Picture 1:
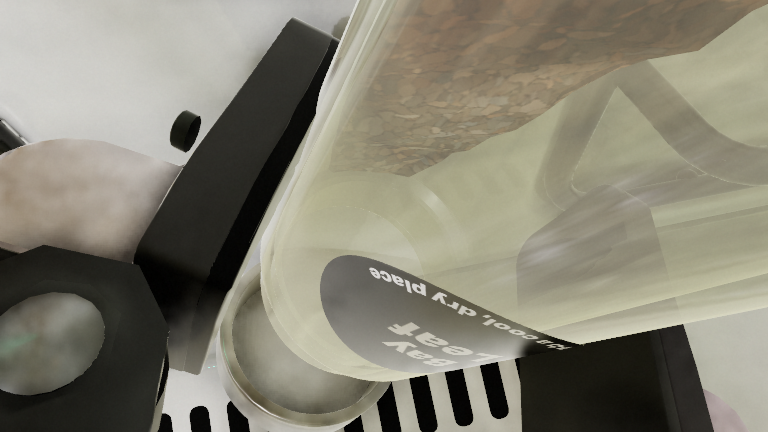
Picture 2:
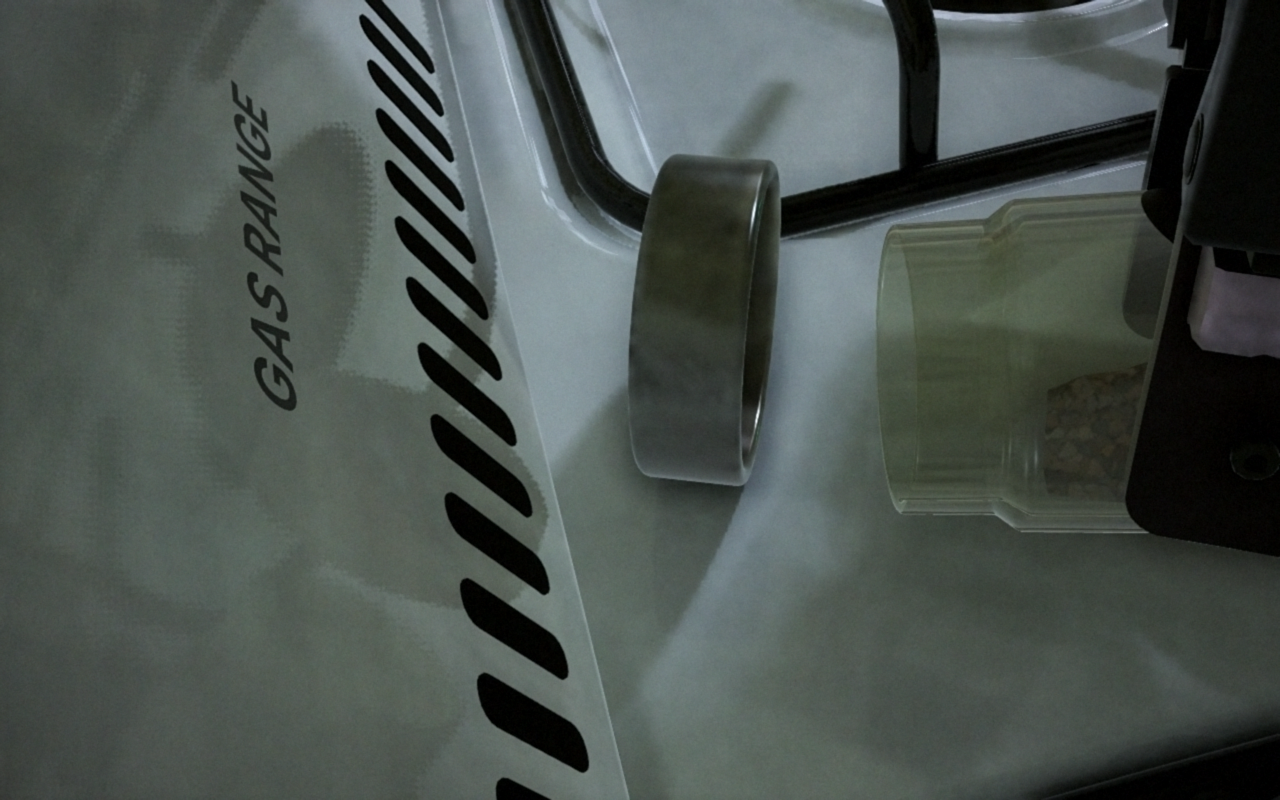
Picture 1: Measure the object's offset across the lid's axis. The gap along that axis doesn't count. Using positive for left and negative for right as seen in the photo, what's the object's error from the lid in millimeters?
-3 mm

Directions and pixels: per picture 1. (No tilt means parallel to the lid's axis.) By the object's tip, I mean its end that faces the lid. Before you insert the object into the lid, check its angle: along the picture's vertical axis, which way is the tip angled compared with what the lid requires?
Up

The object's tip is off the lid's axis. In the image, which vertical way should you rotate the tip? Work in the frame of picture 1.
Down

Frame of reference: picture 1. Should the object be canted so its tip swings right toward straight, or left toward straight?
Right

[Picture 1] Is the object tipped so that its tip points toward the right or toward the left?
Its tip points toward the left.

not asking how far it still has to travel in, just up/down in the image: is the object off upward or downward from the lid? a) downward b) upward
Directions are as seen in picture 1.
b

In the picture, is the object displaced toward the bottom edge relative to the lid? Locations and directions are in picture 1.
No
